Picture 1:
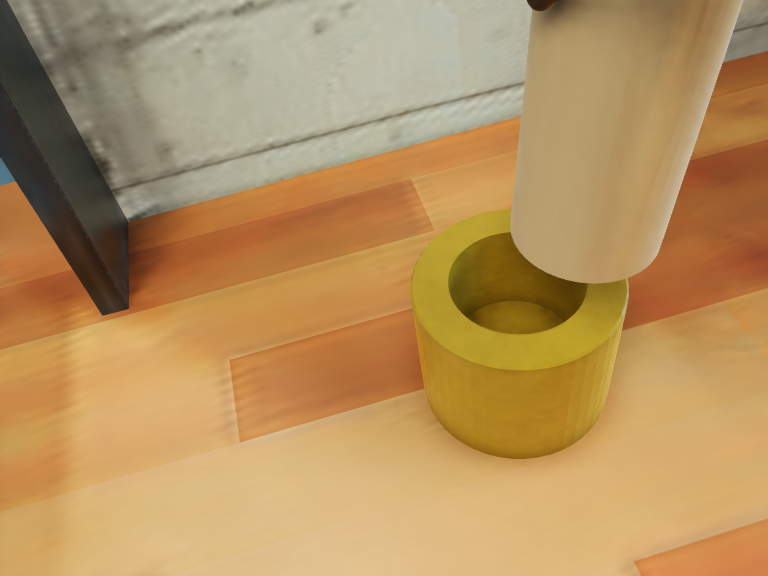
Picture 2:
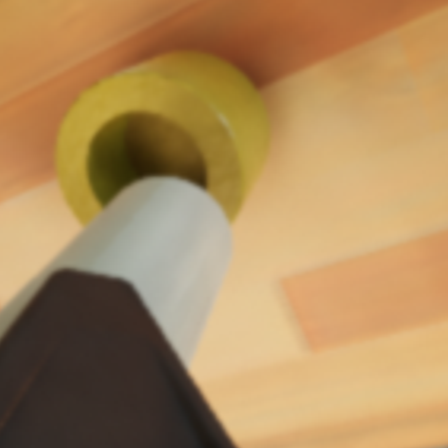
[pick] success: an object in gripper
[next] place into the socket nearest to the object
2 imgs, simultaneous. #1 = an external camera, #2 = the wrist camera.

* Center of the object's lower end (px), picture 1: (584, 230)
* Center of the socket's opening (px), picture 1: (516, 279)
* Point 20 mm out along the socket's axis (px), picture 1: (518, 217)
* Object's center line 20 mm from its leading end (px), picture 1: (601, 148)
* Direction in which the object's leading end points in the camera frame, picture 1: [0.07, 0.66, 0.75]
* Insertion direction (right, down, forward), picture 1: [0.12, 0.66, 0.74]
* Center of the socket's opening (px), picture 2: (145, 174)
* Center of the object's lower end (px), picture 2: (167, 239)
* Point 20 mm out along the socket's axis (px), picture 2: (115, 201)
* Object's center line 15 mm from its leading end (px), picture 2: (148, 268)
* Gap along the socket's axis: 23.4 mm
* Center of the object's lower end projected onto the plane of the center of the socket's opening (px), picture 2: (196, 203)
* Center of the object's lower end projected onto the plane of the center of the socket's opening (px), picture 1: (574, 305)

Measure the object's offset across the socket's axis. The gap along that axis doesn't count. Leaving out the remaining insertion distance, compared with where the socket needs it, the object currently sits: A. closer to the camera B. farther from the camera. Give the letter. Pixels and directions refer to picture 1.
A

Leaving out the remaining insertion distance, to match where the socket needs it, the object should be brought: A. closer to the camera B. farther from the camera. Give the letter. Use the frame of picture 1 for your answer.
B

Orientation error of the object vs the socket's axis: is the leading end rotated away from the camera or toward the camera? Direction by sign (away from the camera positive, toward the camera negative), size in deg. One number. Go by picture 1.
-1

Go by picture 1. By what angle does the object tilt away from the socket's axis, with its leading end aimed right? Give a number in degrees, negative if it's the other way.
-3

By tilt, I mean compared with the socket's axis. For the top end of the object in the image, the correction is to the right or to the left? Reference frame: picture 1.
left

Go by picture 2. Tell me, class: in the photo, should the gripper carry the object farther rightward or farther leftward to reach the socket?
It should carry it farther leftward.

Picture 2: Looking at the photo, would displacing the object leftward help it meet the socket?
Yes
